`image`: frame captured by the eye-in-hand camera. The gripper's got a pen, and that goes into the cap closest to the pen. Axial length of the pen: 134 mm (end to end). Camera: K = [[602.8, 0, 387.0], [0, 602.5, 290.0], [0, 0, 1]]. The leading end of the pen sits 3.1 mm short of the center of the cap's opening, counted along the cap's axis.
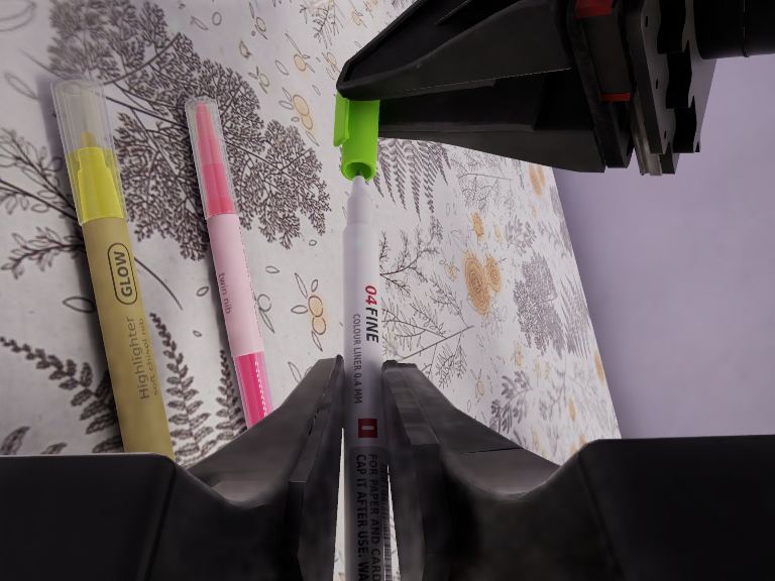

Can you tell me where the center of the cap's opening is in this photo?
[358, 171]
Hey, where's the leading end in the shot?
[358, 170]
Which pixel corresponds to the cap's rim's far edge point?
[357, 179]
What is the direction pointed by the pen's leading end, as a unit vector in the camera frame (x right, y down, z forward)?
[-0.04, -0.87, 0.49]
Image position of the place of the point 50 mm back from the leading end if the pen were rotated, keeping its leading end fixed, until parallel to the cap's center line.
[349, 316]
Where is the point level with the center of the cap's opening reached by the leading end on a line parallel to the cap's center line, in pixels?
[359, 162]
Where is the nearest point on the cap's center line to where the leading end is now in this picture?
[357, 178]
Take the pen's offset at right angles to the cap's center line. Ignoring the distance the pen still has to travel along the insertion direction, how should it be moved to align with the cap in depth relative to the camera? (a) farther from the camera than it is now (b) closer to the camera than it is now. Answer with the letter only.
a
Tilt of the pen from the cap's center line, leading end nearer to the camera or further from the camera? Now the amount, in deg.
Further, 0.8°
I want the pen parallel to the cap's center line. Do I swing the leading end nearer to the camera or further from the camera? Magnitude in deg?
Nearer, 0.8°
